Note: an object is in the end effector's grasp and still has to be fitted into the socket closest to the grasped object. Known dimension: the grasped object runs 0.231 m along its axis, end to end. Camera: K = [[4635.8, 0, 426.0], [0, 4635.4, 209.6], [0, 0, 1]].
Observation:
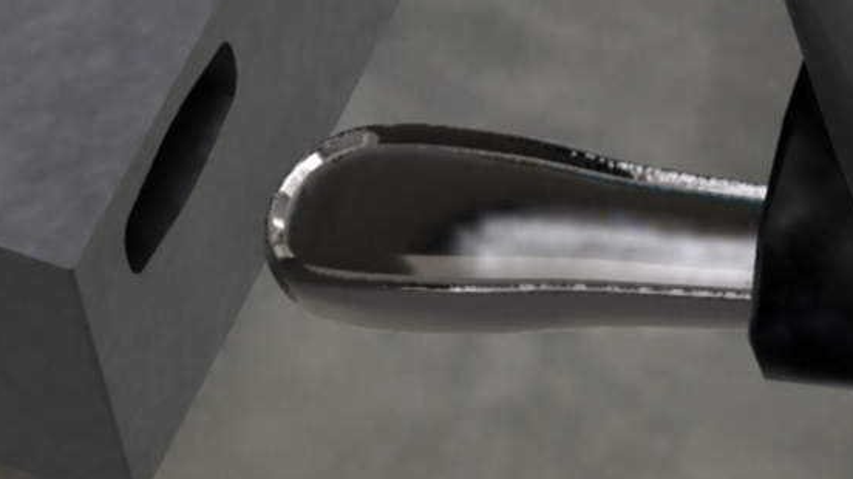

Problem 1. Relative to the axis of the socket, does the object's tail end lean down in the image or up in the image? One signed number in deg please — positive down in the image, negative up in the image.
-10
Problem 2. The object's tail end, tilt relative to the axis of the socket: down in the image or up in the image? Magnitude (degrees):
Up, 10°
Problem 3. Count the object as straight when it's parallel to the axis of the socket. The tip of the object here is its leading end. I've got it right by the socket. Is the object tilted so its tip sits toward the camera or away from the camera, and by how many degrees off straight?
Tip away from the camera, 21°
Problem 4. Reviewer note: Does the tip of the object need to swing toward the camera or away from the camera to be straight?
The tip needs to swing 21° toward the camera.
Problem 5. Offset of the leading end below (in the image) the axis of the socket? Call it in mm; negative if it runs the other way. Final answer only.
+2
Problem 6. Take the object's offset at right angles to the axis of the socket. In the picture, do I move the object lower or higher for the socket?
Move it higher in the picture.
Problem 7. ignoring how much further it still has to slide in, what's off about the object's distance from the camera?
it's too close
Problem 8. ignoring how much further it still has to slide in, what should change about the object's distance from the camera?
make it farther
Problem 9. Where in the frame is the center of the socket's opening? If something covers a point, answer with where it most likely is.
(181, 157)
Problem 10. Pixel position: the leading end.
(285, 215)
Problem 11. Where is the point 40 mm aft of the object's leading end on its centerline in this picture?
(641, 247)
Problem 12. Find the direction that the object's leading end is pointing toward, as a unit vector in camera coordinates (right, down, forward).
[-0.81, -0.07, 0.58]
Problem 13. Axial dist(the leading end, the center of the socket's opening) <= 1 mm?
No
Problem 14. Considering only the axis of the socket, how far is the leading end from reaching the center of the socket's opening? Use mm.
12 mm
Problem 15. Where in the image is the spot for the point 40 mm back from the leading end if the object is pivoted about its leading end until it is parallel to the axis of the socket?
(681, 346)
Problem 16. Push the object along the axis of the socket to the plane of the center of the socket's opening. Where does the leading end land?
(168, 177)
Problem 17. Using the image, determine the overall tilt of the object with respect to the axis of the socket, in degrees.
23°
